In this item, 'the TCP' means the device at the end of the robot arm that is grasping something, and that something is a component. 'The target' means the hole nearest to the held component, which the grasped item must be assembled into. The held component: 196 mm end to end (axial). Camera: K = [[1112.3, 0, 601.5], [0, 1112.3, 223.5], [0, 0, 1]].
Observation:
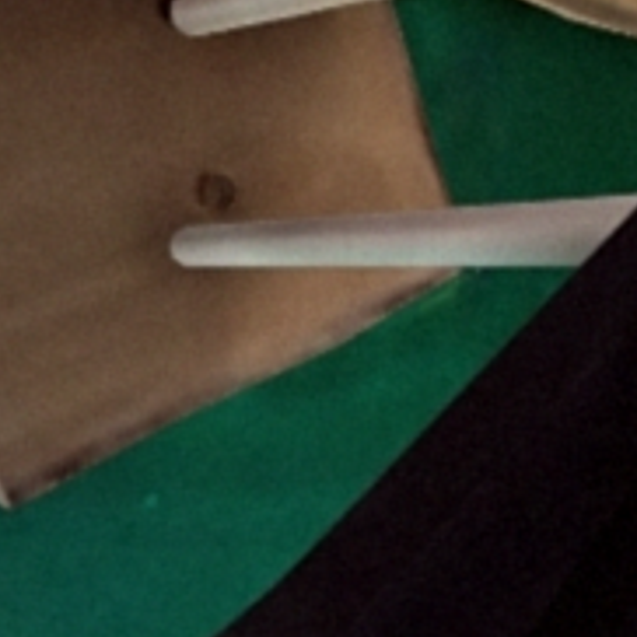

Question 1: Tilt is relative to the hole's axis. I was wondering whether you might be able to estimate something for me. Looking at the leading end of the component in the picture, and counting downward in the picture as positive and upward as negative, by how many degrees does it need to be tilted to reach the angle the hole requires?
-2°

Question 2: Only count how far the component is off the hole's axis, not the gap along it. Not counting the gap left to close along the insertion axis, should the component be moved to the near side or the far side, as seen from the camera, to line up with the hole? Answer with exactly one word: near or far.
far

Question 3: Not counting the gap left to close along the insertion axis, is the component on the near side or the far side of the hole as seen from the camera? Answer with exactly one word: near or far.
near

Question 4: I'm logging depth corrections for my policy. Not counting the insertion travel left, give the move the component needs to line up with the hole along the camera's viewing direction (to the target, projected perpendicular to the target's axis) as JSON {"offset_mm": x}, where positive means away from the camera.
{"offset_mm": 5}

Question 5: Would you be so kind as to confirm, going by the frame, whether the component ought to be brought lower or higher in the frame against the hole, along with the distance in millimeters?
Higher, 7 mm

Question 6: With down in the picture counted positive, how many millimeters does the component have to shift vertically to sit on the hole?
-7 mm

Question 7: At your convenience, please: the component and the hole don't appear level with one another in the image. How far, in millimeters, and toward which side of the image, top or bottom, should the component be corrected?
Toward the top, 7 mm

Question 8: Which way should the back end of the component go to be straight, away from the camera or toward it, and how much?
Away from the camera, 5 degrees.

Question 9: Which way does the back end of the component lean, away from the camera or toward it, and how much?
Toward the camera, 5 degrees.

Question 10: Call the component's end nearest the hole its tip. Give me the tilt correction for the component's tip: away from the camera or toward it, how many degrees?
Toward the camera, 5°
